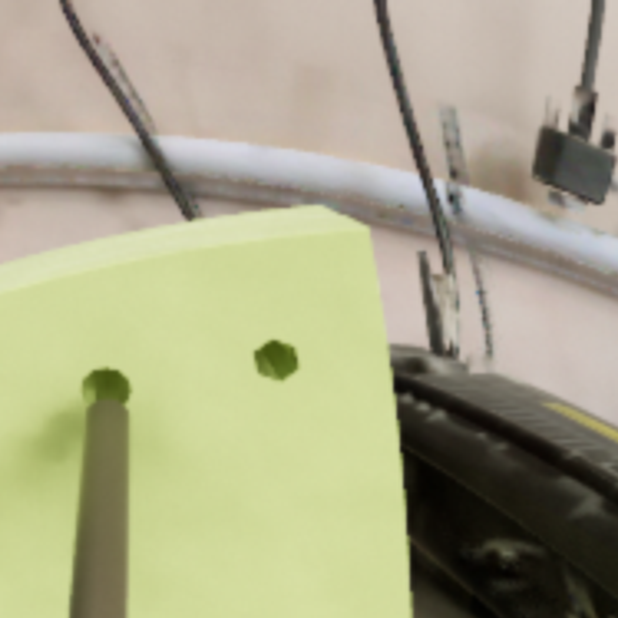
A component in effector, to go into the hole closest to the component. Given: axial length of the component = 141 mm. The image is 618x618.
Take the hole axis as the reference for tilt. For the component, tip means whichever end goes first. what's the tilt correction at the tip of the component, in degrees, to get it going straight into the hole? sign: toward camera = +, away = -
-12.2°

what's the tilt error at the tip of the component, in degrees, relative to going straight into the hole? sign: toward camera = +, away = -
+12.2°

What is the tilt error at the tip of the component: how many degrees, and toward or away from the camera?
12.2° toward the camera

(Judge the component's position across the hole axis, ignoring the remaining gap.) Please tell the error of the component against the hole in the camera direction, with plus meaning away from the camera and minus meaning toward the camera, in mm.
+2.1 mm

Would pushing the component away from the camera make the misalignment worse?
Yes
